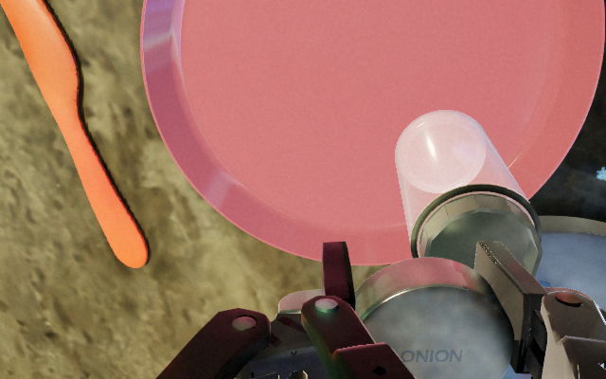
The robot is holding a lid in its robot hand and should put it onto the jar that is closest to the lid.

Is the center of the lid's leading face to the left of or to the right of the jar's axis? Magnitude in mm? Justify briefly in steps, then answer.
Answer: Leading end at (420, 323), jar at (481, 258)
Gap along the axis ≈ 29.2 mm
Pushed straight on, it lands at (410, 263)
Its miss has a component of 70.1 px left
Scale that way ≈ 3.16 px/mm
Offset = 70.1 / 3.16 = 22.2 mm
=> left, 22.2 mm

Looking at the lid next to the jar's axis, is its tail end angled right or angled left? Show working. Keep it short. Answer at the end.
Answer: Leading end at (420, 323)
10 mm back along its center line: (428, 347)
If it were straight, that would be at (425, 348)
The difference has a component of 3.5 px right
At about 3.85 px/mm, that's 3.5 / 3.85 = 0.9 mm
Its tail end leans asin(0.9 / 10) = 5° that way, so its leading end points left
=> right
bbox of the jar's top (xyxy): [422, 208, 541, 305]
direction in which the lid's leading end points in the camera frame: [-0.01, -0.41, 0.91]
